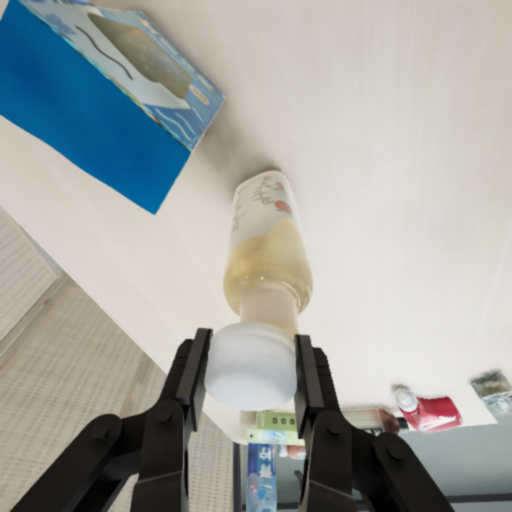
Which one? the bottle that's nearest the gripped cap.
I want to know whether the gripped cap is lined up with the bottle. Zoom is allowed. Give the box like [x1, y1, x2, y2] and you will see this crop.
[150, 180, 370, 400]
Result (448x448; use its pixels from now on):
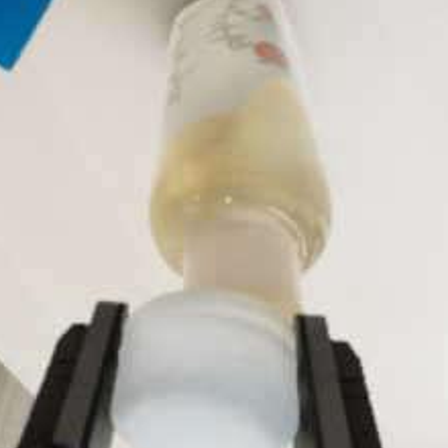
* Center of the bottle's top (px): (242, 325)
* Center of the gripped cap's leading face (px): (208, 342)
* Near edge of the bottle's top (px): (243, 284)
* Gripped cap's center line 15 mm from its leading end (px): (205, 404)
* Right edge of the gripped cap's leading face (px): (296, 345)
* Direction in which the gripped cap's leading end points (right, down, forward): [0.03, -0.62, 0.78]
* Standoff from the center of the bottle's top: 16.5 mm
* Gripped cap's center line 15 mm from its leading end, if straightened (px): (206, 404)
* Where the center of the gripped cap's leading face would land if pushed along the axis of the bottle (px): (210, 286)
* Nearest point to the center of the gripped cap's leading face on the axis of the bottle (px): (243, 381)
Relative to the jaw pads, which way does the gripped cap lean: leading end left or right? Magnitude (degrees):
1° left
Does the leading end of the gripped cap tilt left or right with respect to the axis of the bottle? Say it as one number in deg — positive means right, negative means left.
+1
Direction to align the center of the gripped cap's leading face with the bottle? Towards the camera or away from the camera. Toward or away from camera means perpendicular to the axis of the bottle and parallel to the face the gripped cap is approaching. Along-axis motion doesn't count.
Away
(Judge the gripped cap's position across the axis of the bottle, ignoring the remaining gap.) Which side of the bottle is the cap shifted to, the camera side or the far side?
The camera side, 16.7 mm.
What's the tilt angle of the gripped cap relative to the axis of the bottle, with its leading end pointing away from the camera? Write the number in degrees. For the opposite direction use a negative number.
0
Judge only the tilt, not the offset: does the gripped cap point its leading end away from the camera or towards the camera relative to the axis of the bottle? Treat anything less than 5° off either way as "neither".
neither
